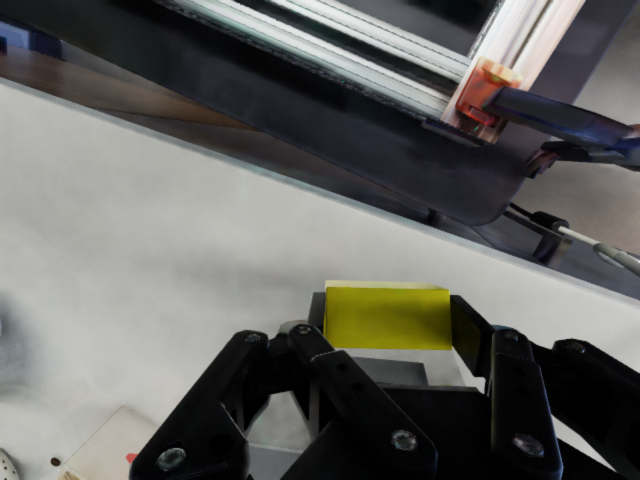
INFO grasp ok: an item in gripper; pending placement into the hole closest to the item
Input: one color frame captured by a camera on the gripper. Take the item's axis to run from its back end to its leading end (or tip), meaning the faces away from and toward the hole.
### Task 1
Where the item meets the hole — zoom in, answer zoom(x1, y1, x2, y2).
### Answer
zoom(280, 180, 580, 480)
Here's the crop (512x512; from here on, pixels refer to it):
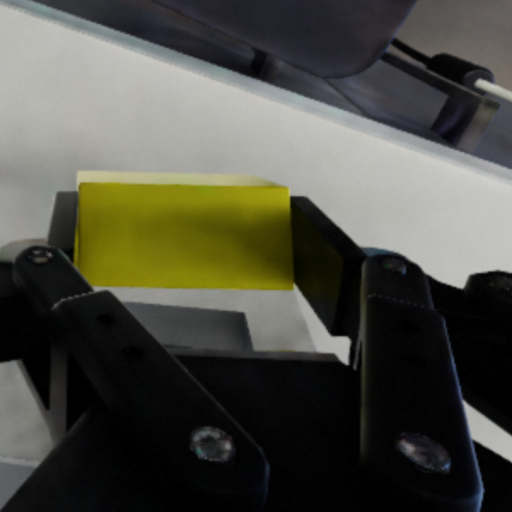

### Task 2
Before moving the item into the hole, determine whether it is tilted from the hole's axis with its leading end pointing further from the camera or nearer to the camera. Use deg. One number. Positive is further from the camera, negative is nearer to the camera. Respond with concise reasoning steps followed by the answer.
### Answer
If it were straight, the item would be seen about 56° from end-on
It's seen about 73° from end-on
Its back end leans 73 - 56 = 17° further from the camera, so its leading end points nearer to the camera
=> -17

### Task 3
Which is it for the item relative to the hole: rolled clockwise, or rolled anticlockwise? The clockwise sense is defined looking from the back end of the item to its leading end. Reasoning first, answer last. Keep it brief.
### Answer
Across its leading end, its midline runs from (76, 271) to (275, 276)
Matched to the hole, that would run from (77, 266) to (280, 281)
So it's rolled about 9° anticlockwise
=> anticlockwise

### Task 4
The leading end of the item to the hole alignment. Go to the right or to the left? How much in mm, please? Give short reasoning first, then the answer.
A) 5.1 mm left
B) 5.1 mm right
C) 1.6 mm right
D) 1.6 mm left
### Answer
Leading end at (175, 273), hole at (158, 332)
Gap along the axis ≈ 31.6 mm
Pushed straight in, it lands at (173, 358)
Its miss has a component of 15.7 px to the right
Scale that way ≈ 3.05 px/mm
Offset = 15.7 / 3.05 = 5.1 mm
=> A

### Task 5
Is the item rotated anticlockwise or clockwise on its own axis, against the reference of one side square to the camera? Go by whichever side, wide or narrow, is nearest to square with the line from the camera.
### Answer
anticlockwise

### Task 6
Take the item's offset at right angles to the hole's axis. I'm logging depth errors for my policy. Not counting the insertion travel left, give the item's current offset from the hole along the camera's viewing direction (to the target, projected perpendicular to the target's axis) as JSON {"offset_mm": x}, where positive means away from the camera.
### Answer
{"offset_mm": -11.4}

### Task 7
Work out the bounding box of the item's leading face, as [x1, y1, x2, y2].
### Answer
[76, 258, 295, 293]

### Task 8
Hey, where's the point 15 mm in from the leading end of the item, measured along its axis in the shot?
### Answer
(176, 224)

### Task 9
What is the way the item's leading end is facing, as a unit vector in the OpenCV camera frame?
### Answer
[-0.02, 1.00, -0.02]
